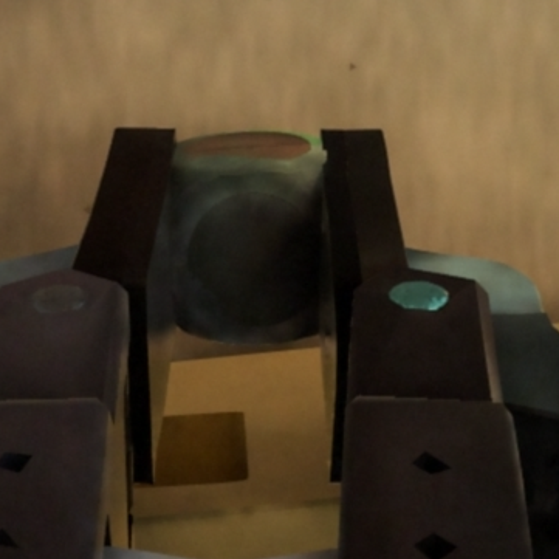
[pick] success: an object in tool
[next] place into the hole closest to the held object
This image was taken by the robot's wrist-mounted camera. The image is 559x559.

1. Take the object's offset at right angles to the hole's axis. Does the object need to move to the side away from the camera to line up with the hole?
Yes
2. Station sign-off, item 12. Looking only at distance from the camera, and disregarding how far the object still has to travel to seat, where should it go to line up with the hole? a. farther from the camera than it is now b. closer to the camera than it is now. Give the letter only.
a
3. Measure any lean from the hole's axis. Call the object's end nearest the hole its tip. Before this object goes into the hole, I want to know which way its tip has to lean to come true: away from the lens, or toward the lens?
Toward the lens
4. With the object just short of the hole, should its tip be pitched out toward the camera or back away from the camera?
Out toward the camera
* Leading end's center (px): (258, 317)
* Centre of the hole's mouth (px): (146, 450)
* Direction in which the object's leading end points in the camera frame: [0.09, 0.98, 0.18]
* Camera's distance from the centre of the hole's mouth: 19.3 cm
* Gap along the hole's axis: 14 mm
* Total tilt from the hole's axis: 5°
